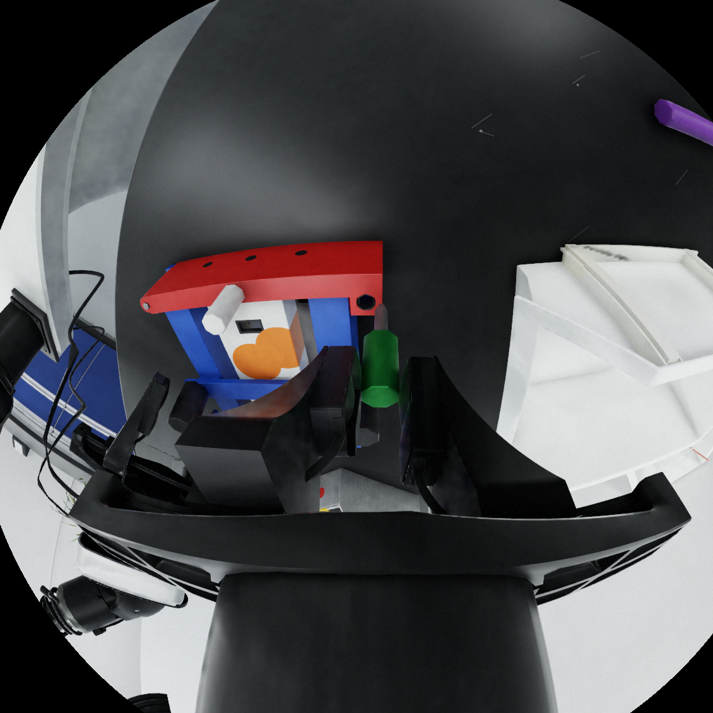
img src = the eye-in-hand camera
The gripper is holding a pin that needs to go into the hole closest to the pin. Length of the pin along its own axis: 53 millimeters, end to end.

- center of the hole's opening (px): (365, 302)
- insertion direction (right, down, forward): [-0.01, -0.75, 0.66]
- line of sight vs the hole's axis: 34°
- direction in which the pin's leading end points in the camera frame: [0.00, -0.80, 0.60]
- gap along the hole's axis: 2.6 mm
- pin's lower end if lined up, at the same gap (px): (365, 305)
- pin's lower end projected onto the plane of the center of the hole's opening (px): (381, 302)
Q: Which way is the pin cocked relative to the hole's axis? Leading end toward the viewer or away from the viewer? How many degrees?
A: 4° toward
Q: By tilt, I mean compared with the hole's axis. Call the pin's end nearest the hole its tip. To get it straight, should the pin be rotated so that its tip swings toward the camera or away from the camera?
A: Away from the camera
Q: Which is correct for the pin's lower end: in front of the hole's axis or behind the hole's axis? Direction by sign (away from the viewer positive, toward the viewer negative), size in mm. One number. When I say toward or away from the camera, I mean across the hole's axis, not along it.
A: -0.6
